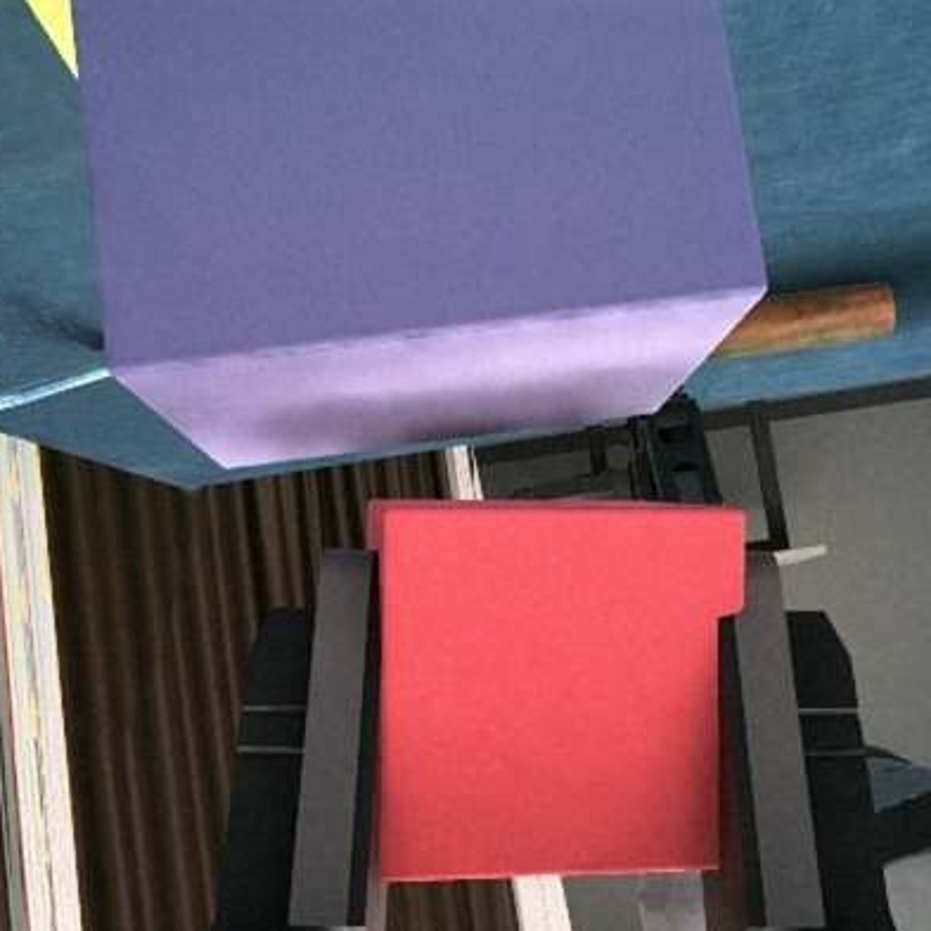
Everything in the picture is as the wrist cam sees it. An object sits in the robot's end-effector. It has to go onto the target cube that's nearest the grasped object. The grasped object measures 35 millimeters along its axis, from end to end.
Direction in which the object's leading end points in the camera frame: [0.01, -1.00, 0.00]
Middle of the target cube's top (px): x=443, y=398
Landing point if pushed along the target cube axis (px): x=524, y=422

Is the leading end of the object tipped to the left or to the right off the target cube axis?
Right

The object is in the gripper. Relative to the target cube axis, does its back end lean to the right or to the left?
Left
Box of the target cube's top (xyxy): [101, 291, 775, 470]

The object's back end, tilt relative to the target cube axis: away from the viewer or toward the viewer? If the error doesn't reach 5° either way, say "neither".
Away

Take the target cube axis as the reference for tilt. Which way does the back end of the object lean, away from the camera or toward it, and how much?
Away from the camera, 7 degrees.
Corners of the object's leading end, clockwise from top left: x=366, y=498, x=649, y=500, x=746, y=508, x=384, y=506

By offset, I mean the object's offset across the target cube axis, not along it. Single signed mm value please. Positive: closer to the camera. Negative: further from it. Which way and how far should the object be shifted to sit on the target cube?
19.9

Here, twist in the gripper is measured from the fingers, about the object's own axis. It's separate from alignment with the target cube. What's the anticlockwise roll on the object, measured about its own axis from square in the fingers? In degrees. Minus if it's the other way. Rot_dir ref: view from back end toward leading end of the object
-8

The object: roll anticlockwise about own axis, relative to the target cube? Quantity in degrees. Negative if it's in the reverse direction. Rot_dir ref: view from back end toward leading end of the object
-5

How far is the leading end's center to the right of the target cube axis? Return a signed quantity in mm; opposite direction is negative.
+7.9
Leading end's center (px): x=536, y=503
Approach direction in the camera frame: [-0.14, -0.98, 0.13]
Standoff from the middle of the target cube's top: 9.0 mm

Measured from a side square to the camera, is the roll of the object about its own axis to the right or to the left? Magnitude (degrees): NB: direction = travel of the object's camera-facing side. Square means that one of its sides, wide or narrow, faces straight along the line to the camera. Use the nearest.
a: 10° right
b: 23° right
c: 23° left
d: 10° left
a
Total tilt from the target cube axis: 11°
